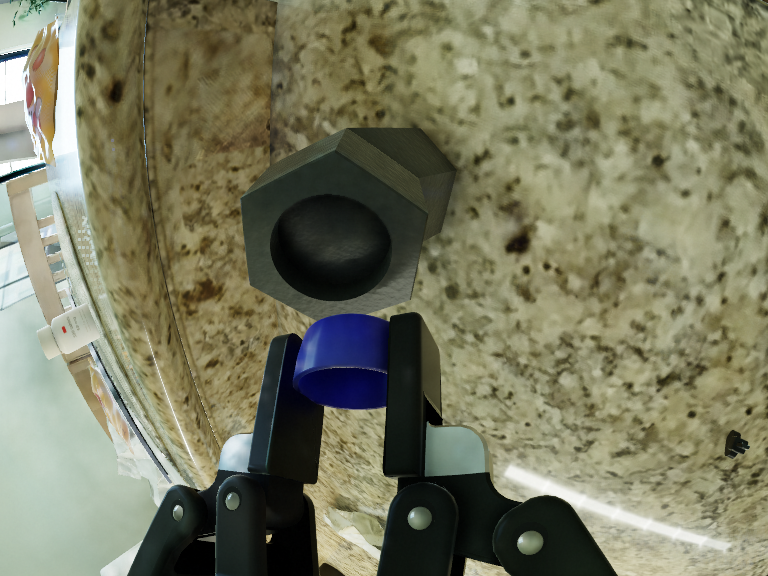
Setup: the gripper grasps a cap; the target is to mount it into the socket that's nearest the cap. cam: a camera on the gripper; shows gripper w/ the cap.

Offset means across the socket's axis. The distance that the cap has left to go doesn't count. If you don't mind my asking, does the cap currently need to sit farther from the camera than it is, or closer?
closer
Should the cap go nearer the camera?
Yes
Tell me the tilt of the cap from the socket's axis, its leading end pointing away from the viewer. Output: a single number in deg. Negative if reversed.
-14
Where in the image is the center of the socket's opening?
[329, 252]
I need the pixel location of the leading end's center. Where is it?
[355, 339]
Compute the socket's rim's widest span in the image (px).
122 px
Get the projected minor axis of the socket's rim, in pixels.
106 px
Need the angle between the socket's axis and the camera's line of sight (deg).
33°
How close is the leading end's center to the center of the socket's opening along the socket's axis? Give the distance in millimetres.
17.9 mm
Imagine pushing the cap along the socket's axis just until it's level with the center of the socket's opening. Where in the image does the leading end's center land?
[359, 298]
